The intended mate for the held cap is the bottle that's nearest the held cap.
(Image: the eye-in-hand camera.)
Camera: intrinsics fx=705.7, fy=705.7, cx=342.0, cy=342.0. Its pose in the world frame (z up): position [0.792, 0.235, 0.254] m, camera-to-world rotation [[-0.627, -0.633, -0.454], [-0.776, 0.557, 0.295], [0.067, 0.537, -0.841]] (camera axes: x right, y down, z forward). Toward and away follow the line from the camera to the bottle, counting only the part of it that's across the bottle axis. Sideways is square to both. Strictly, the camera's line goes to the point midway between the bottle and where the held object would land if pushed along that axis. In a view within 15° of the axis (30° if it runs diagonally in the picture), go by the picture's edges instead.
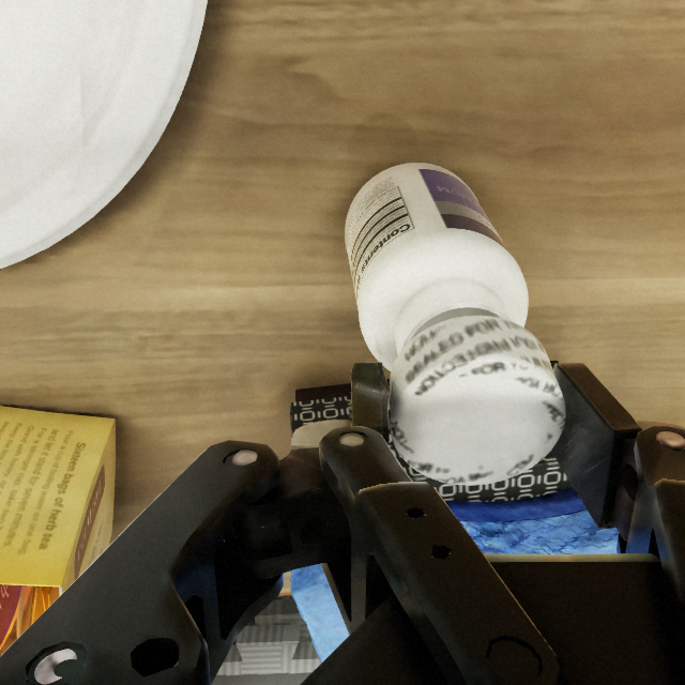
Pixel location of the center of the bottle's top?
(461, 357)
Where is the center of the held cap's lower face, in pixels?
(468, 377)
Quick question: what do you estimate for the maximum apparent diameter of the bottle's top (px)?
126
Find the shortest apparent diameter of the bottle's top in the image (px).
101
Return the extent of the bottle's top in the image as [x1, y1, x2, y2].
[399, 302, 523, 407]
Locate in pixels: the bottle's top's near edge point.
(442, 307)
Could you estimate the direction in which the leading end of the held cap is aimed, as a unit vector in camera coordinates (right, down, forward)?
[-0.01, -0.62, 0.79]
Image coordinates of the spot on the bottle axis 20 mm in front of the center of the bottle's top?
(480, 407)
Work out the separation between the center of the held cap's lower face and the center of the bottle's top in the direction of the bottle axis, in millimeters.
8.0
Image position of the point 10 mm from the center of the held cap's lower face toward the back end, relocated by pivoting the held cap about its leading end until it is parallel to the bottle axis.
(478, 402)
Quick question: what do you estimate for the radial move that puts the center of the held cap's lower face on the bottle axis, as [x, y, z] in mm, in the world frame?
[0.3, -0.1, 0.0]
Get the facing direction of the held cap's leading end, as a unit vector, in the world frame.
[0.04, -0.11, -0.99]
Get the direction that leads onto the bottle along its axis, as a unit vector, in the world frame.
[0.00, 0.00, -1.00]
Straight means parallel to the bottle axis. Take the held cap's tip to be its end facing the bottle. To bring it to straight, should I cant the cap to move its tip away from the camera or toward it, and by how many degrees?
Tip away from the camera, 4°
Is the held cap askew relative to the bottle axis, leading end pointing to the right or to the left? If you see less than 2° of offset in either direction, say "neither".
Right
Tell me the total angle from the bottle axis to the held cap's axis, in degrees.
6
